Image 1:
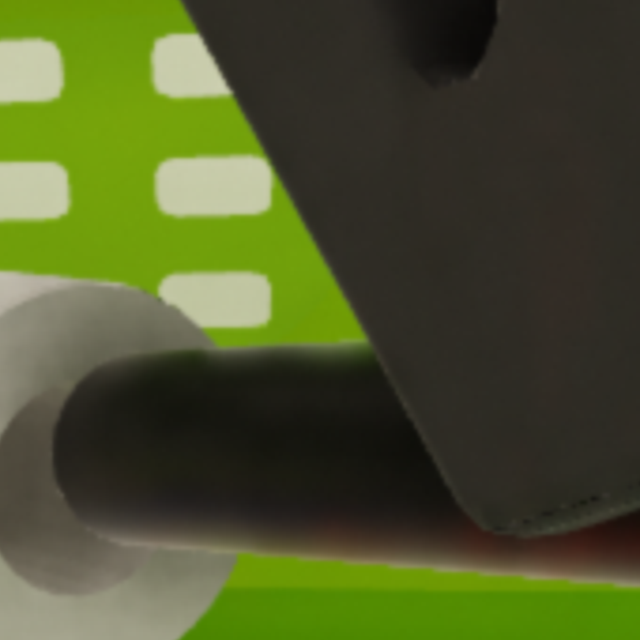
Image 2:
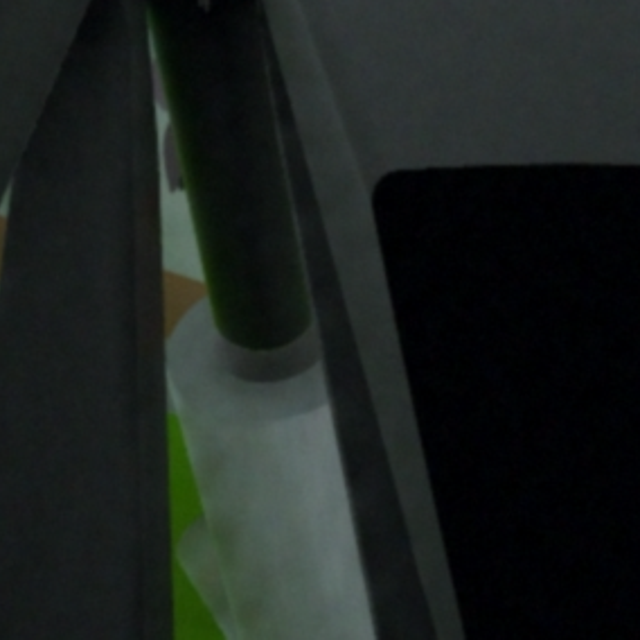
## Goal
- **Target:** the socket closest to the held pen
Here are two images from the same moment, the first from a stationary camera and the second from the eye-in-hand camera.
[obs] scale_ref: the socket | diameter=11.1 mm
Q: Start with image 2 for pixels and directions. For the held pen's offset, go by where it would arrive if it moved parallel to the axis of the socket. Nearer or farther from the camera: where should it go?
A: farther
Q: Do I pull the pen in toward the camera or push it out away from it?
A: Push it out away from the camera, 2.5 mm.
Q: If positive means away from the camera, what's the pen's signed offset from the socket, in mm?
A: -2.5 mm
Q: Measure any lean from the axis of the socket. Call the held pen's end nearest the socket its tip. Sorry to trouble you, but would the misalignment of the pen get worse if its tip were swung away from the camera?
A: Yes
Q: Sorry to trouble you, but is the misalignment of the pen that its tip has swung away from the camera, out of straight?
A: Yes
